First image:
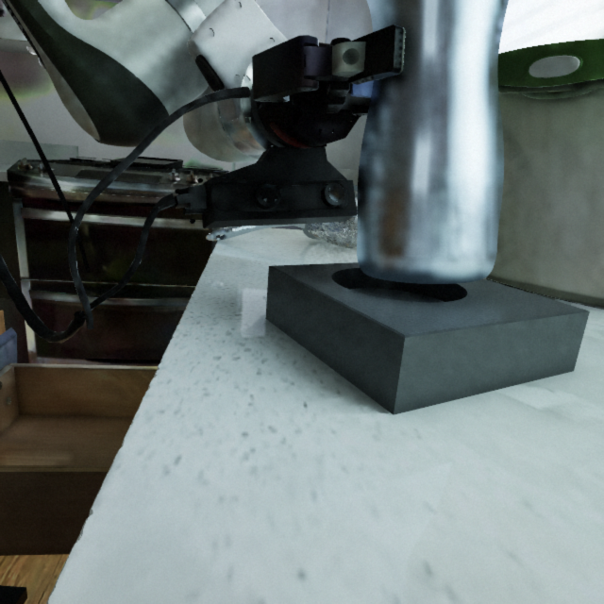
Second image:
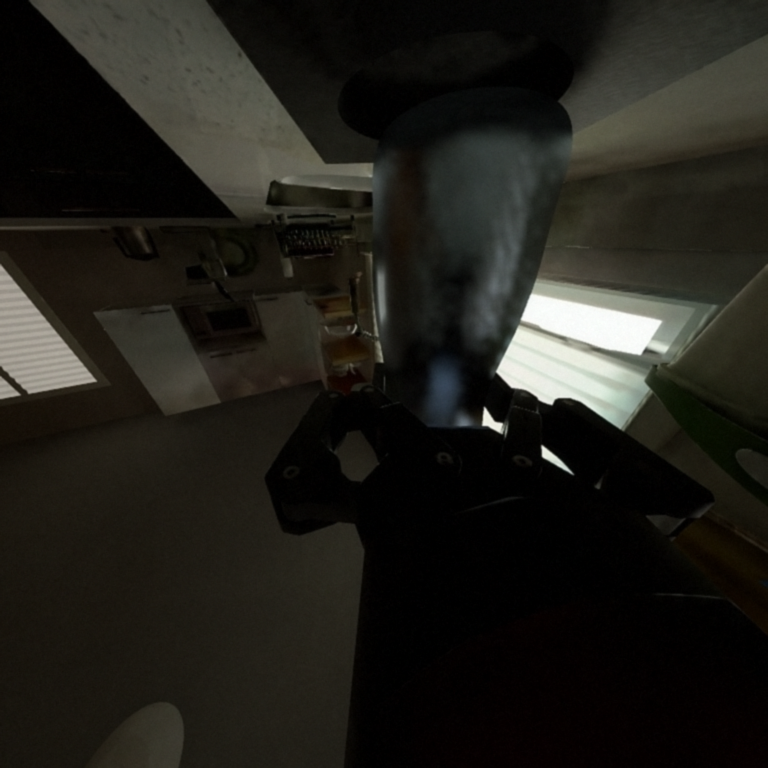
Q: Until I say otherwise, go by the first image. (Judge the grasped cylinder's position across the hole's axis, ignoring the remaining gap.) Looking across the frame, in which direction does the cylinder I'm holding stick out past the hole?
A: To the right.

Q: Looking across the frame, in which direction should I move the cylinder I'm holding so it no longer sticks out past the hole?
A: To the left.

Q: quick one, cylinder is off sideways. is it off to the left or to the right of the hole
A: to the right

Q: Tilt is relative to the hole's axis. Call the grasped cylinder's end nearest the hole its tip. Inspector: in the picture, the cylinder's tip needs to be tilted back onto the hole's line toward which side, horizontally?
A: Left

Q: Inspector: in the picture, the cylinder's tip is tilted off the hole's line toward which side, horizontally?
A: Right

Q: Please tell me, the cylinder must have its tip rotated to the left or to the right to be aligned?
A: To the left.

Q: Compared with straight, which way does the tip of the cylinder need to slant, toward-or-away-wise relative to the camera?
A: Away from the camera
